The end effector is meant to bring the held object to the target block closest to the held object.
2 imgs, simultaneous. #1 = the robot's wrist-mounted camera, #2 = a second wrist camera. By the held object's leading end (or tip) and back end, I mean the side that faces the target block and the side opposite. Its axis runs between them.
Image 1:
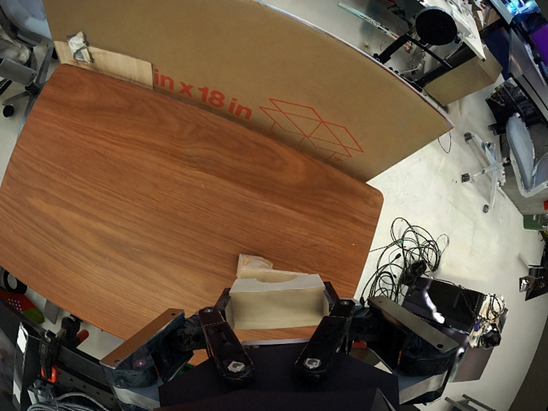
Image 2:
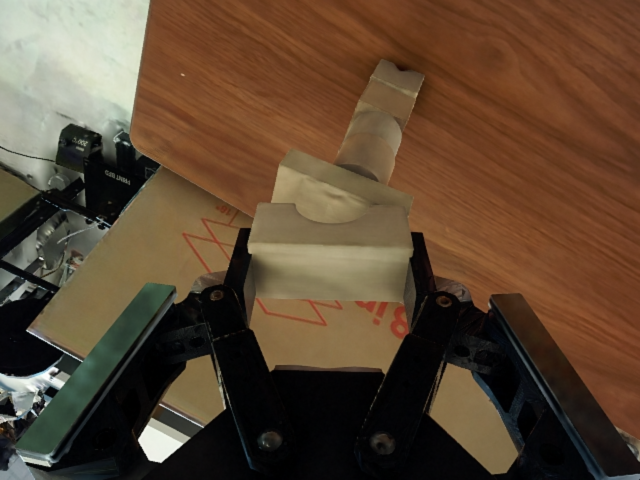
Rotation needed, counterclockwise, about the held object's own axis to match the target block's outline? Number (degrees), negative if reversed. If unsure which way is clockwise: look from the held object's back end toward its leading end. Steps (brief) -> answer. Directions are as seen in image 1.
Across its leading end, its midline runs from (237, 296) to (318, 290)
Matched to the target block, that would run from (237, 286) to (317, 300)
So it's rolled about 14° counterclockwise
Answer: -14
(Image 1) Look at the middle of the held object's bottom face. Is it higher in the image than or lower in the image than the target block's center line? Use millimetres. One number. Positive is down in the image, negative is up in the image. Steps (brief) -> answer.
Leading end at (278, 294), target block at (276, 290)
Gap along the axis ≈ 11.6 mm
Pushed straight on, it lands at (274, 290)
Its miss has a component of 0.1 px down in the image
Scale that way ≈ 1.2 px/mm
Offset = 0.1 / 1.2 = 0.1 mm
Answer: 0.1
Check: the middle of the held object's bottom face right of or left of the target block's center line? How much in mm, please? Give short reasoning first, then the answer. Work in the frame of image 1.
Leading end at (278, 294), target block at (276, 290)
Gap along the axis ≈ 11.6 mm
Pushed straight on, it lands at (274, 290)
Its miss has a component of 2.1 px left
Scale that way ≈ 1.23 px/mm
Offset = 2.1 / 1.23 = 1.7 mm
Answer: left, 1.7 mm
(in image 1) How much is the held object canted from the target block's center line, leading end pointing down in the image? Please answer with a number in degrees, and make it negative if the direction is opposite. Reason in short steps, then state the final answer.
Leading end at (278, 294)
20 mm back along its center line: (278, 304)
If it were straight, that would be at (286, 302)
The difference has a component of 2.3 px down in the image
At about 1.38 px/mm, that's 2.3 / 1.38 = 1.7 mm
Its back end leans asin(1.7 / 20) = 5° that way, so its leading end points up in the image
Answer: -5
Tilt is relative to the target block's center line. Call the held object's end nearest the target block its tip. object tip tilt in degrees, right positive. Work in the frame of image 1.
15
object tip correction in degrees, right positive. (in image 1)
-15
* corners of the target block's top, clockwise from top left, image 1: (241, 267), (314, 276), (308, 309), (235, 303)
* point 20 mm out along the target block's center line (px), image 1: (283, 297)
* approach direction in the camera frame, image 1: [-0.25, 0.06, 0.97]
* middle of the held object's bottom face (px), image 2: (331, 230)
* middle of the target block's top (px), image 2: (334, 213)
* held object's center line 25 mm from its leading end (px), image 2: (329, 269)
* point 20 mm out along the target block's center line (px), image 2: (321, 242)
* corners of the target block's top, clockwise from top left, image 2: (278, 163), (409, 216), (387, 260), (268, 212)
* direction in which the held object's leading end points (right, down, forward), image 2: [0.04, -0.61, 0.79]
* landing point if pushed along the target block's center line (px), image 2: (338, 214)
